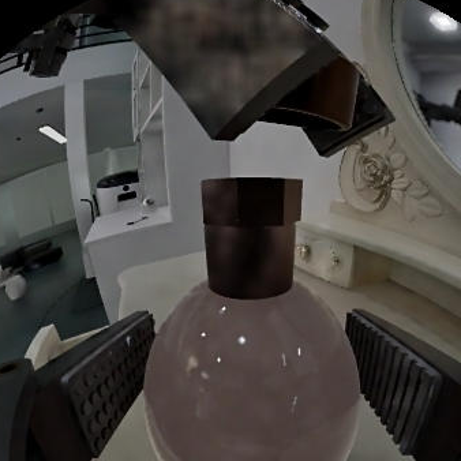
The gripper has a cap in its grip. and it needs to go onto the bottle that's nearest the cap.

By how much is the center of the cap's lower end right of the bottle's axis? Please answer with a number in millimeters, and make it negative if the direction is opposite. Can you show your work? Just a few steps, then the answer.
Bottom at (282, 118), bottle at (249, 177)
Gap along the axis ≈ 14.3 mm
Pushed straight on, it lands at (282, 177)
Its miss has a component of 32.7 px right
Scale that way ≈ 4.47 px/mm
Offset = 32.7 / 4.47 = 7.3 mm
Answer: 7.3
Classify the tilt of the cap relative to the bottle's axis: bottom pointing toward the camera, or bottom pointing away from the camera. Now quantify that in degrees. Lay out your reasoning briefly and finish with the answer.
Bottom at (282, 118)
10 mm back along its center line: (288, 79)
If it were straight, that would be at (282, 79)
The difference has a component of 1.2 px toward the camera
At about 1.46 px/mm, that's 1.2 / 1.46 = 0.8 mm
Its top leans asin(0.8 / 10) = 5° that way, so its bottom points away from the camera
Answer: away, 5 degrees
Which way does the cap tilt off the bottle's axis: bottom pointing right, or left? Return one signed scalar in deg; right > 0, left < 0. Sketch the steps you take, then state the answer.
Bottom at (282, 118)
10 mm back along its center line: (288, 79)
If it were straight, that would be at (282, 79)
The difference has a component of 5.6 px right
At about 4.71 px/mm, that's 5.6 / 4.71 = 1.2 mm
Its top leans asin(1.2 / 10) = 7° that way, so its bottom points left
Answer: -7
